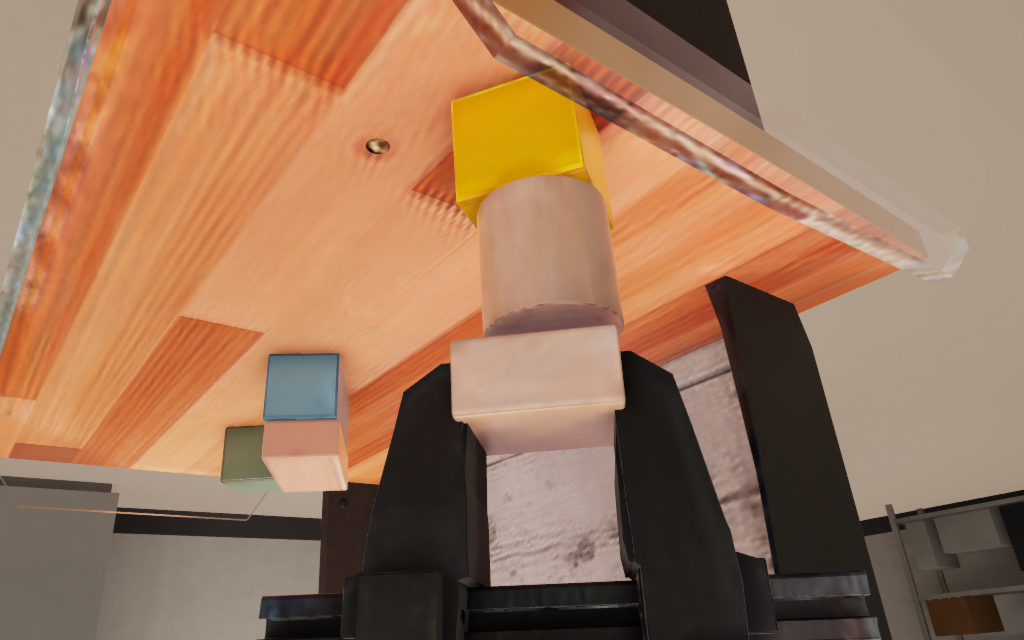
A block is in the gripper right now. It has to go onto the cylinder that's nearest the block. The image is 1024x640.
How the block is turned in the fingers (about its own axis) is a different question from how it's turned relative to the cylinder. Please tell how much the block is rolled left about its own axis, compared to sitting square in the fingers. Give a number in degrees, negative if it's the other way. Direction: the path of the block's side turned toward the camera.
1
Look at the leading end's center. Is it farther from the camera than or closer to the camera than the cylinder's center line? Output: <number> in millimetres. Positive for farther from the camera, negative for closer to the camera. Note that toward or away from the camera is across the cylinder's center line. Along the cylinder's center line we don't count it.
-5.4
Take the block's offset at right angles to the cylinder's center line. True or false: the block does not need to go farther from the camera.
False
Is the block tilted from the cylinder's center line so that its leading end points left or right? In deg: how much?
1° right
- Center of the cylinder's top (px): x=553, y=335
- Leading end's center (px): x=539, y=359
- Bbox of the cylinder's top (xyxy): [484, 303, 624, 362]
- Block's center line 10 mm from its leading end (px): x=543, y=409
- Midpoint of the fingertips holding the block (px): x=542, y=378
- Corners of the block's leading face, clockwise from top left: x=448, y=337, x=616, y=321, x=617, y=378, x=477, y=390
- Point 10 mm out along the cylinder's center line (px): x=558, y=380
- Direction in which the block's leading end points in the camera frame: [-0.05, -0.91, 0.42]
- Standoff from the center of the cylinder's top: 7.3 mm
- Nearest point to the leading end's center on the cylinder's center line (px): x=557, y=368
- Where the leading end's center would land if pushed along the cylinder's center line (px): x=536, y=326
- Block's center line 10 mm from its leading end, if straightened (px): x=544, y=408
